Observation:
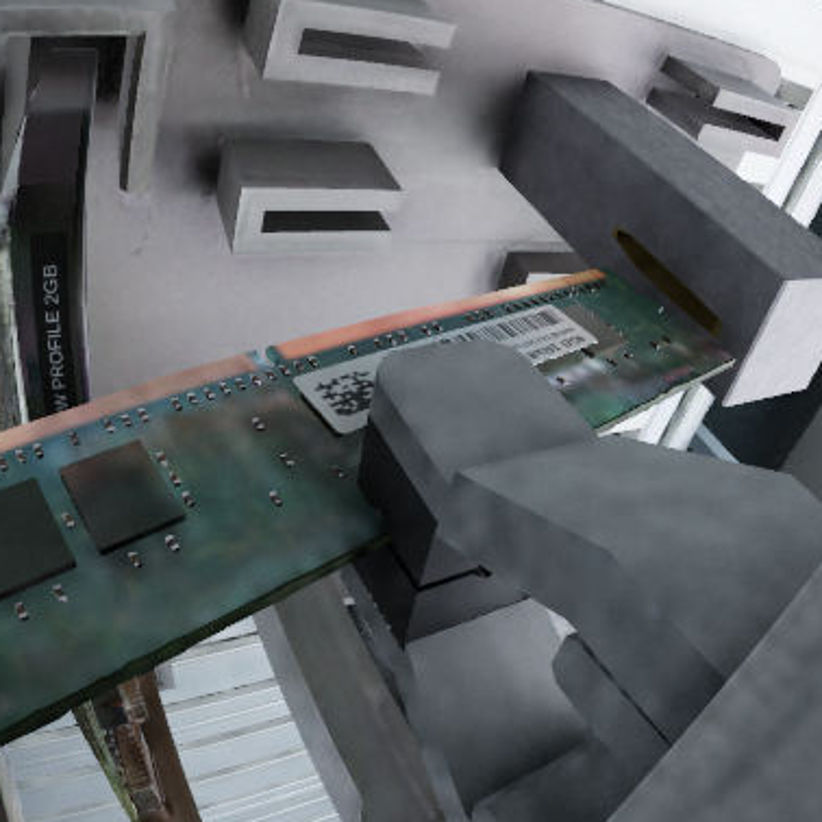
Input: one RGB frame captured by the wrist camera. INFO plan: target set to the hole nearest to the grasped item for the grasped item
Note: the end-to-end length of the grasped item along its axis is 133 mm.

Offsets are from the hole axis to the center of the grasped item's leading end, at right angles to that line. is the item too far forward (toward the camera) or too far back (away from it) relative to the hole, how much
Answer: too far forward, 7 mm

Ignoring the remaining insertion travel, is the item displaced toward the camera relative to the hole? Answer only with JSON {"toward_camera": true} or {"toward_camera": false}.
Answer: {"toward_camera": true}

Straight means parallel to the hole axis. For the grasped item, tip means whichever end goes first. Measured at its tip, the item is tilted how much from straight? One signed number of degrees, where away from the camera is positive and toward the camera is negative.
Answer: +16°

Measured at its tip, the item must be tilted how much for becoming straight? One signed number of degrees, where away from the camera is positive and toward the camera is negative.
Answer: -16°

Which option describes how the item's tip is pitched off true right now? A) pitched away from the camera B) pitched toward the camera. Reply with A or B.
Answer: A

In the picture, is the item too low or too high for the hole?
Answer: It's too low in the picture.

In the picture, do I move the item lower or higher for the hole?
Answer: Move it higher in the picture.

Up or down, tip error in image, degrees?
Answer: Up 7°
